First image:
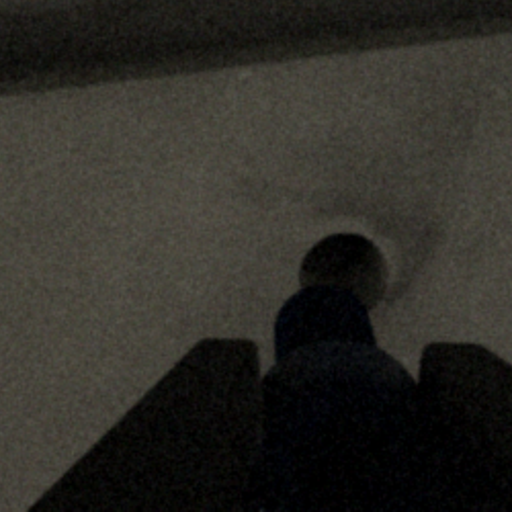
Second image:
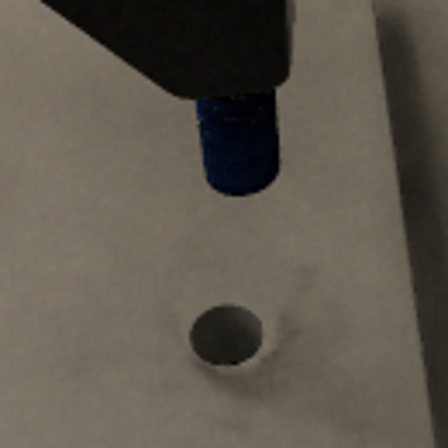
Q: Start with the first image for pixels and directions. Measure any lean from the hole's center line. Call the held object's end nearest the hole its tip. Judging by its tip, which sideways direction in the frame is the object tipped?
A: Right
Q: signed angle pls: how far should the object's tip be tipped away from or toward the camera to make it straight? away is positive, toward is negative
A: -2°
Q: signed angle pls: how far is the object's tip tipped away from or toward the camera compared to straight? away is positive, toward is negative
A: +2°
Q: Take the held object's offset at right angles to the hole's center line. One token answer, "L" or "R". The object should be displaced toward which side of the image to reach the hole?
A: R
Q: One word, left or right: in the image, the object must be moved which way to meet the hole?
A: right
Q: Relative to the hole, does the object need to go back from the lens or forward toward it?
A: Back from the lens, 5.3 mm.
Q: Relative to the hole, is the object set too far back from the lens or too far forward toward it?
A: Too far forward toward the lens, 5.3 mm.
